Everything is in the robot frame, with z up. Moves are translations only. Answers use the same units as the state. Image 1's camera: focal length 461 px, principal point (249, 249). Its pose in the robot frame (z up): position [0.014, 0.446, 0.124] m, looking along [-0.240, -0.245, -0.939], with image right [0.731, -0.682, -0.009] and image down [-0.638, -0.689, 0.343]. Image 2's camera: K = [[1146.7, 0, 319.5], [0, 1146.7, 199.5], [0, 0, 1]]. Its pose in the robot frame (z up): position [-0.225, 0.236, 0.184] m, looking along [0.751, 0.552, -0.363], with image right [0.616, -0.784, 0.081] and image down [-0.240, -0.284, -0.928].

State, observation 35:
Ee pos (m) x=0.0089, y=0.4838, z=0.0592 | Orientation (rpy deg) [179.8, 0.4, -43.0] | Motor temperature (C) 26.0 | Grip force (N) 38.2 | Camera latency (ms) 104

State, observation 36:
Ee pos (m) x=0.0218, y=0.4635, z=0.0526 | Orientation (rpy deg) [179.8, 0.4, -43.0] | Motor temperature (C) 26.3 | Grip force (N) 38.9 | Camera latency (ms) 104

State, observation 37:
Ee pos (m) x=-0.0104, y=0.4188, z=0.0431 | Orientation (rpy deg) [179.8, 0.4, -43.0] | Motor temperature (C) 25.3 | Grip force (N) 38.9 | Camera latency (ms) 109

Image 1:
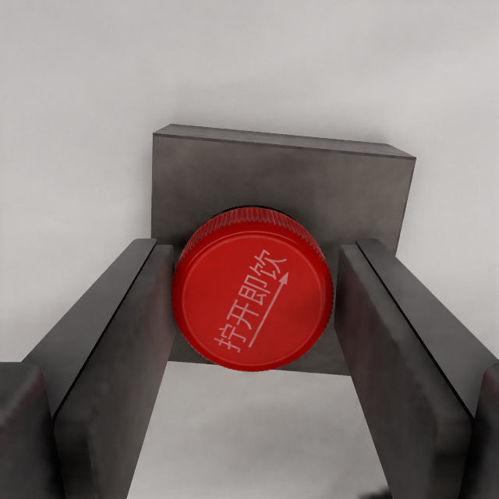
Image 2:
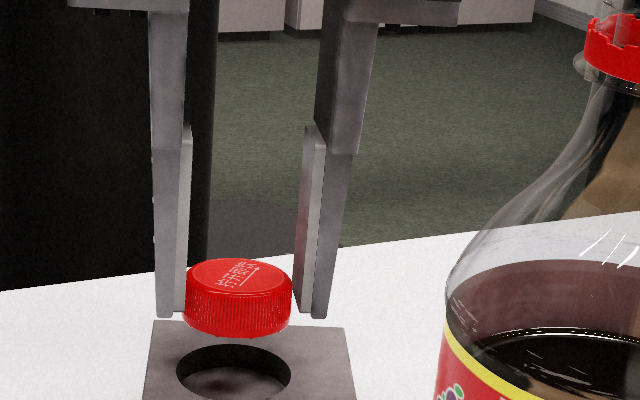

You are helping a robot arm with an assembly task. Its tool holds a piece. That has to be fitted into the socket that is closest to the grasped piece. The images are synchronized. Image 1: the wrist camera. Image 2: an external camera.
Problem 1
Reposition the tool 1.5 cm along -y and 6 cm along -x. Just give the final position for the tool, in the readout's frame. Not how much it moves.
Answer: x=-0.0704, y=0.4038, z=0.0431

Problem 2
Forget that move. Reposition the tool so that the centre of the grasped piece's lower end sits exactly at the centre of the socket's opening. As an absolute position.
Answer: x=-0.0133, y=0.4158, z=0.0285
